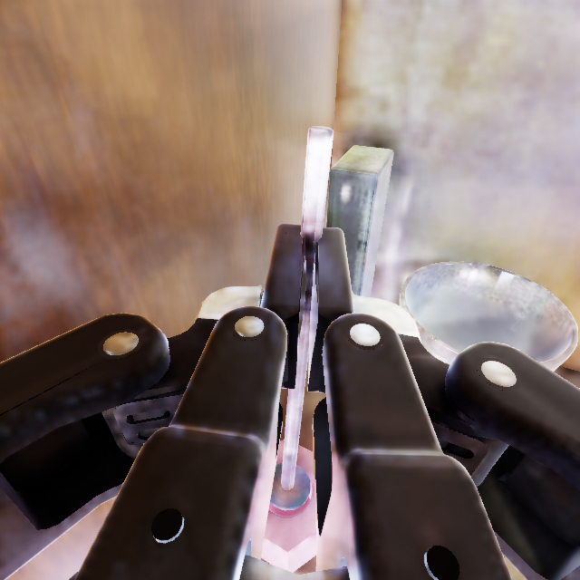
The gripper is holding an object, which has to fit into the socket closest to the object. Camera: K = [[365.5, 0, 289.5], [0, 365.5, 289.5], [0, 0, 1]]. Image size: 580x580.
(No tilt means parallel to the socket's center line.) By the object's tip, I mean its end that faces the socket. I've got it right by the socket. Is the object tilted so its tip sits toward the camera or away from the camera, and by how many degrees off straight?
Tip toward the camera, 4°

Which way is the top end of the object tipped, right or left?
It's tipped right.

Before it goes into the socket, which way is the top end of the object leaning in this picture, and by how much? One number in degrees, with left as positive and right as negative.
-4°

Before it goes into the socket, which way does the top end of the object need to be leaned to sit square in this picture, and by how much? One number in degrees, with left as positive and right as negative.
4°
